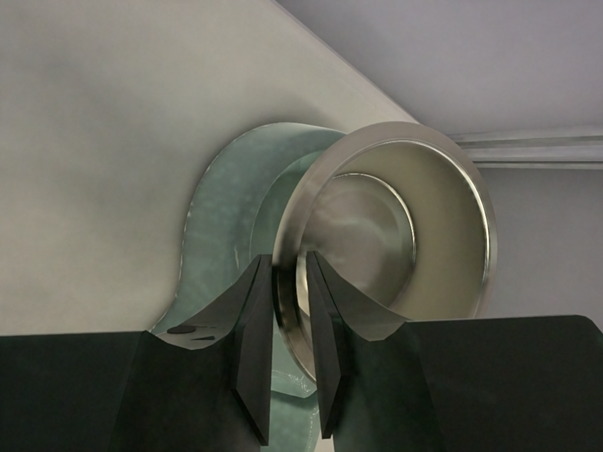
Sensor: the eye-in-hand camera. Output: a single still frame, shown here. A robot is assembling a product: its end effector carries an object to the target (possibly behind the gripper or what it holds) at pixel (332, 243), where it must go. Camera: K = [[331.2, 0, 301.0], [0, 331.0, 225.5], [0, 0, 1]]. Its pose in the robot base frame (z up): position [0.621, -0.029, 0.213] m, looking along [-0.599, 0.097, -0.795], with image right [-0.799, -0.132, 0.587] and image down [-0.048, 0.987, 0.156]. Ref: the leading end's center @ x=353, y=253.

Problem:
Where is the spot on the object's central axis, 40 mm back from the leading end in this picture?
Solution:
x=401, y=265
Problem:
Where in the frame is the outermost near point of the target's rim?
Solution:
x=254, y=218
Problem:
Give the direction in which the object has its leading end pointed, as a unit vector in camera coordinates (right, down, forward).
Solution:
[-0.43, -0.07, 0.90]
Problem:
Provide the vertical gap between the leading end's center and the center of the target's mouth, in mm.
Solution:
29.9 mm
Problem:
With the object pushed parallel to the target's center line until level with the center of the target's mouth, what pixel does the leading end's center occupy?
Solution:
x=321, y=243
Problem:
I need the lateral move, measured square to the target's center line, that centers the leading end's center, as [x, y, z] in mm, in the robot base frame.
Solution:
[-9.7, -0.2, 0.0]
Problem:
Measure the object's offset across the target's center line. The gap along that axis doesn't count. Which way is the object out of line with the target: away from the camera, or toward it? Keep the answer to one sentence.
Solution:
It is out of line toward the camera.
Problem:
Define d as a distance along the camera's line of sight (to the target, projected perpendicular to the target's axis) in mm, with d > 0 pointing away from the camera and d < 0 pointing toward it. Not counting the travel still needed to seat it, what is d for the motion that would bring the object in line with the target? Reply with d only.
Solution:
9.5
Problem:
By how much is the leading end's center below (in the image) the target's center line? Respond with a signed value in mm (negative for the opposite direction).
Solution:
+2.2
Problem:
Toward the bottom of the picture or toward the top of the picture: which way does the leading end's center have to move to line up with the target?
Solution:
Up
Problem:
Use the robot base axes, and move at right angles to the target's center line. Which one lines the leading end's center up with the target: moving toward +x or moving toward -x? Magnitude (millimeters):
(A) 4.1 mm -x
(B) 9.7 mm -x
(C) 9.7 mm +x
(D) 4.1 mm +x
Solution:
B
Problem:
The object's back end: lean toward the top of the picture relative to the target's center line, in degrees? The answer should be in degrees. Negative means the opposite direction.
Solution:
+2
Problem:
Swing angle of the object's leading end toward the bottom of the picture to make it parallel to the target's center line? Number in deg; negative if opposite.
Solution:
-2
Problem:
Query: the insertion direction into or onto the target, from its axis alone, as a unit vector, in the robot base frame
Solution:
[0.00, 0.00, -1.00]
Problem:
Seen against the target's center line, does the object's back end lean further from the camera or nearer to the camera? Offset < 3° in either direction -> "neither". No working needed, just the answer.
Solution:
Nearer
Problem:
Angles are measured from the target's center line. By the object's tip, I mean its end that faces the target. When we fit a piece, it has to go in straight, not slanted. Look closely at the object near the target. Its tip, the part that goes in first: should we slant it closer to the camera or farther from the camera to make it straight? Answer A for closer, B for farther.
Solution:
A
